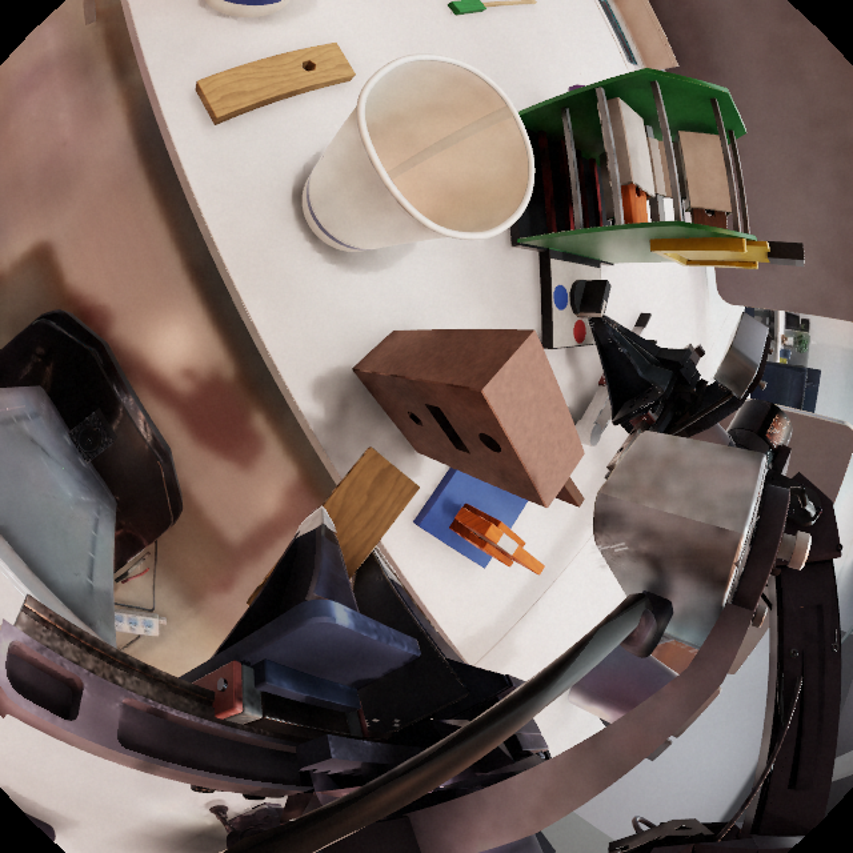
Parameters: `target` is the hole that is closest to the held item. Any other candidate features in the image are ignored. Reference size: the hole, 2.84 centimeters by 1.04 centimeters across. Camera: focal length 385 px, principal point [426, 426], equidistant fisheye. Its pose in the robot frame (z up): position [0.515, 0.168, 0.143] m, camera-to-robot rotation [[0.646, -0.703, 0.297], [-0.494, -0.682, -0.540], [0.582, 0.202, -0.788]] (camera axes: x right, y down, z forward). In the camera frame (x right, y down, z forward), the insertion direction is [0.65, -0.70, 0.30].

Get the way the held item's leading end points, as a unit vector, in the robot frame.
[1.00, 0.06, -0.04]
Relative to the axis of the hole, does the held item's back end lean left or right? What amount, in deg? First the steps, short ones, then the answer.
Leading end at [394, 467]
30 mm back along its center line: [347, 526]
If it were straight, that would be at [343, 522]
The difference has a component of 5.6 px right
At about 2.56 px/mm, that's 5.6 / 2.56 = 2.2 mm
Its back end leans asin(2.2 / 30) = 4° that way, so its leading end points left
So: 4 degrees right
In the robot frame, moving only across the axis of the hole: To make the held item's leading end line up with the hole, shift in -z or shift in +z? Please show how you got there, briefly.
Move right ≈ 6.0 mm, along [0.00, -0.81, 0.59]
Move away from the camera ≈ -1.4 mm, along [0.00, -0.59, -0.81]
z: 6.0 × 0.59 + -1.4 × -0.81 = 4.7 mm
So: +z
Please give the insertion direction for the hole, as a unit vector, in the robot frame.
[1.00, 0.00, 0.00]
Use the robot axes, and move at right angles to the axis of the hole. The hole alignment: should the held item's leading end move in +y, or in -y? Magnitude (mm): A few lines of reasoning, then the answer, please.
Move right ≈ 6.0 mm, along [0.00, -0.81, 0.59]
Move away from the camera ≈ -1.4 mm, along [0.00, -0.59, -0.81]
y: 6.0 × -0.81 + -1.4 × -0.59 = -4.0 mm
So: 4.0 mm -y
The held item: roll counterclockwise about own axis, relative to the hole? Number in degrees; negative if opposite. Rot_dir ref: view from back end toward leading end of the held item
27
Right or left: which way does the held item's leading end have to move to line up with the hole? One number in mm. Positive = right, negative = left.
6.0
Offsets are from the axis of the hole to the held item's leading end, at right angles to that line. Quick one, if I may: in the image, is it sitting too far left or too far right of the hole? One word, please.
left
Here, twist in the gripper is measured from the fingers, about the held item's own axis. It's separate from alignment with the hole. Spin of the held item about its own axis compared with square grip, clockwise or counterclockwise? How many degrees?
27 degrees counterclockwise
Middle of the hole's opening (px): [448, 429]
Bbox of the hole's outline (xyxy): [423, 403, 471, 454]
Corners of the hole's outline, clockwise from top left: [423, 403], [439, 407], [471, 454], [455, 448]
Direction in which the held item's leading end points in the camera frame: [0.59, -0.75, 0.29]
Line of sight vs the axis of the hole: 71 degrees
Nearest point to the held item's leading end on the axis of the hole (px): [405, 476]
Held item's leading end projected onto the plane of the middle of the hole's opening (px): [436, 420]
